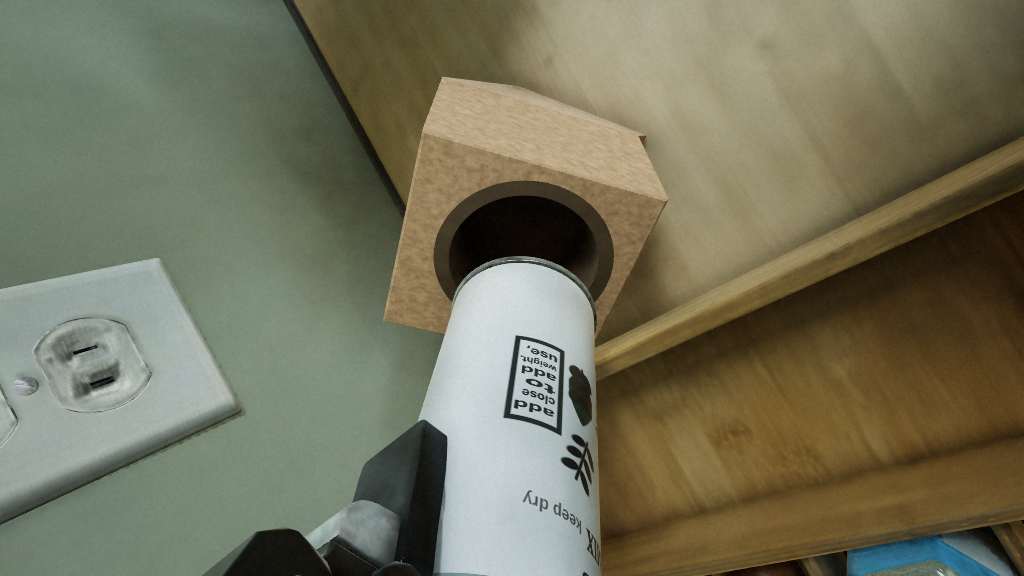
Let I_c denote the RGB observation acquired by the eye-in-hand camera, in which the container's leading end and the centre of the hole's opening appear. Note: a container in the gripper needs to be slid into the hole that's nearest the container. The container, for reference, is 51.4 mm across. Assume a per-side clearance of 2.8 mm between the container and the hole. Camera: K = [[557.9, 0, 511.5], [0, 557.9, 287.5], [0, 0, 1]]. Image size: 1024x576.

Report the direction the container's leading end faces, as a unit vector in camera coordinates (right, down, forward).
[0.10, -0.57, 0.82]
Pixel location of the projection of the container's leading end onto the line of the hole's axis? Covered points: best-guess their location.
(524, 300)
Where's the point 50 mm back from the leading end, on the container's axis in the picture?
(508, 426)
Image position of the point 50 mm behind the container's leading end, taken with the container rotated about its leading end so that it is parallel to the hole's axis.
(525, 429)
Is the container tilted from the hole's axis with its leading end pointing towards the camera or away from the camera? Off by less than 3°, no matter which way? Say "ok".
ok
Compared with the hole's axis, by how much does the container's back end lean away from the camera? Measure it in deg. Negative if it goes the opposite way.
-1
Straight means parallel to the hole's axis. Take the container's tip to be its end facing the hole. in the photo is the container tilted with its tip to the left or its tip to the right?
right
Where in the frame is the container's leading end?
(523, 317)
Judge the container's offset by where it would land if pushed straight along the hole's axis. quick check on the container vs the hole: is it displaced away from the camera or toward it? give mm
away from the camera, 7.5 mm
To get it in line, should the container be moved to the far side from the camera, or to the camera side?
To the camera side, 7.5 mm.
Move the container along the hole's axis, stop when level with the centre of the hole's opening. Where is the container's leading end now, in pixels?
(522, 279)
